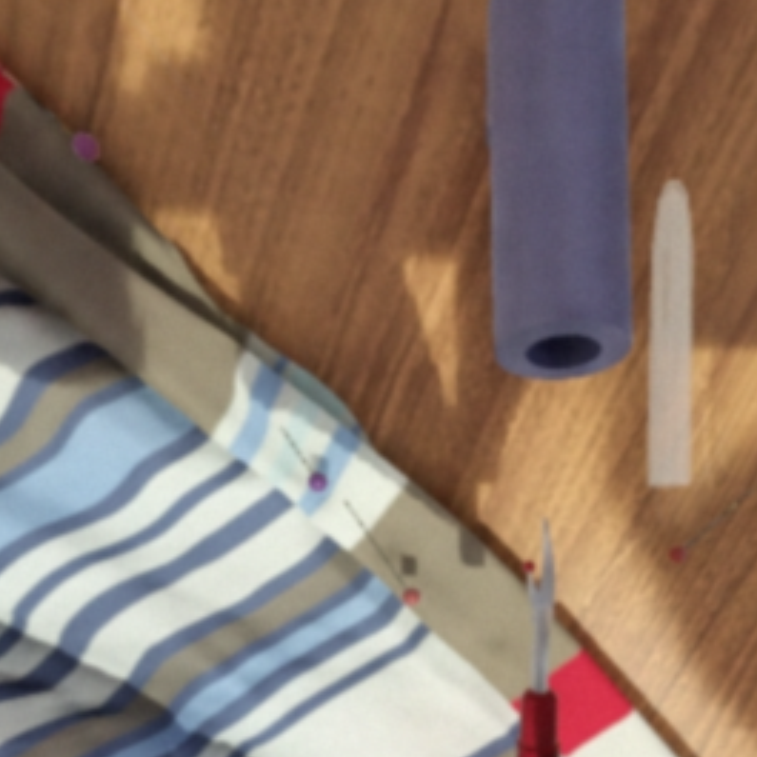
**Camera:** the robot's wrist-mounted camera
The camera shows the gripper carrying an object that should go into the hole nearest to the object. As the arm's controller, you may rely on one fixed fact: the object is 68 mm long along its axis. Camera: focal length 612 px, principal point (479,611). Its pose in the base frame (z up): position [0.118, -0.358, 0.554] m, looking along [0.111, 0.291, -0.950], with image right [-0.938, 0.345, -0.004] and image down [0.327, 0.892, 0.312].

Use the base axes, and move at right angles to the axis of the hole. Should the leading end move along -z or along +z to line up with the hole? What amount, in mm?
1.3 mm -z
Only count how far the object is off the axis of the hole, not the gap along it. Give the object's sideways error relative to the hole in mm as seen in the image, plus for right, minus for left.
-3.0 mm
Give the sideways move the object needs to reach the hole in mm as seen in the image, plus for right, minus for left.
+3.0 mm
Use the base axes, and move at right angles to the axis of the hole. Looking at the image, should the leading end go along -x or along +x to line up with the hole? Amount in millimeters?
2.9 mm -x
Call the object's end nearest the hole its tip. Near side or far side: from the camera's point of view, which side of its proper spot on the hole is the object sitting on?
Near side
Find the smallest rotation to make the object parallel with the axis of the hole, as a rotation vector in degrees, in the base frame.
[14, -5, 1]
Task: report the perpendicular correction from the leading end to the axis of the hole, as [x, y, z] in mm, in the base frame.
[-2.9, 1.5, -1.3]
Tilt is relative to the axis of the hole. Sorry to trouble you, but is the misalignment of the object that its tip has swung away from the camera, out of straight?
No
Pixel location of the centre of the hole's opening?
(562,352)
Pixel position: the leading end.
(546,517)
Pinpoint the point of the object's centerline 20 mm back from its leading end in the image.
(542,644)
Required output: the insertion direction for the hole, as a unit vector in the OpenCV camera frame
[-0.02, -1.00, 0.02]
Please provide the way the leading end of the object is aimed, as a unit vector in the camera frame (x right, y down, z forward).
[0.01, -0.97, -0.23]
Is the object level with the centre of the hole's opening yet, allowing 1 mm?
no
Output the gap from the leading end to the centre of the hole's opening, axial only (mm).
25.5
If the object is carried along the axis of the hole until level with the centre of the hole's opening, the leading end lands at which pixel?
(542,349)
